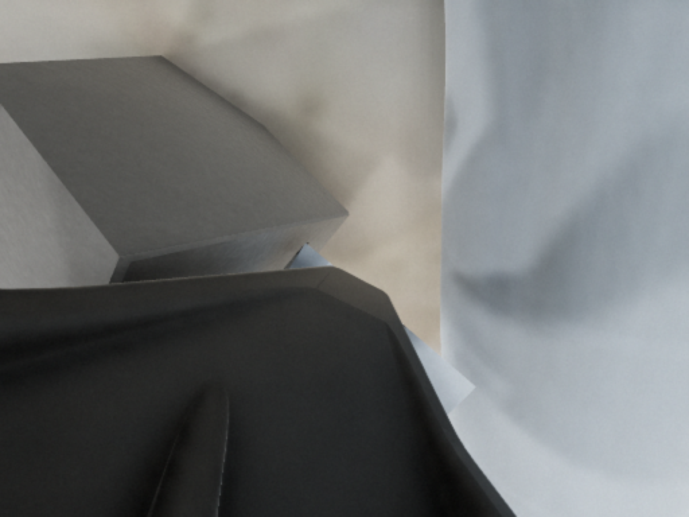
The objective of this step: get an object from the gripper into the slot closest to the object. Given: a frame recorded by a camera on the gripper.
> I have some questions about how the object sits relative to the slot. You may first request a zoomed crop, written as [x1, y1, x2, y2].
[210, 180, 350, 320]
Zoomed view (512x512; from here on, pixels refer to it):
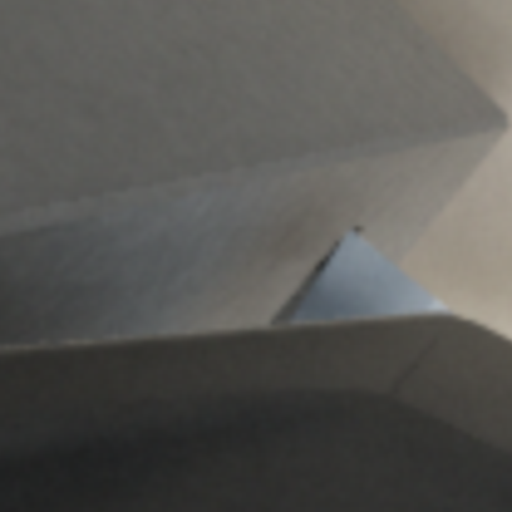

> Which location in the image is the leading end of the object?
(253, 358)

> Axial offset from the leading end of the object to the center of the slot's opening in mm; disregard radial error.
2.5 mm

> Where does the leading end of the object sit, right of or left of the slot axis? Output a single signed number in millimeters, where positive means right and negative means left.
-0.8

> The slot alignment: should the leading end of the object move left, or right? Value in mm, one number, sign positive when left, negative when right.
-0.8

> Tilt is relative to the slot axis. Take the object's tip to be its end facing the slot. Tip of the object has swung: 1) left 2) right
1

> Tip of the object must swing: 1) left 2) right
2

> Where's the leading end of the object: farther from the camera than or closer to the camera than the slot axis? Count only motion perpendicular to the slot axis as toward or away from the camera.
Closer

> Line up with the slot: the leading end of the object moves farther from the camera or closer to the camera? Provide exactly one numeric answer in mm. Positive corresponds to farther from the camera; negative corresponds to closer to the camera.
8.3

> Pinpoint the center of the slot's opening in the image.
(261, 345)

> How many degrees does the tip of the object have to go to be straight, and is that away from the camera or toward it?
5°, away from the camera

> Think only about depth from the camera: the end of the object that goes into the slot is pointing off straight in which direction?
Toward the camera

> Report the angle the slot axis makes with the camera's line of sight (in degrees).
75

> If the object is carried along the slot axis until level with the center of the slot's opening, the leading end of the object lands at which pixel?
(220, 321)
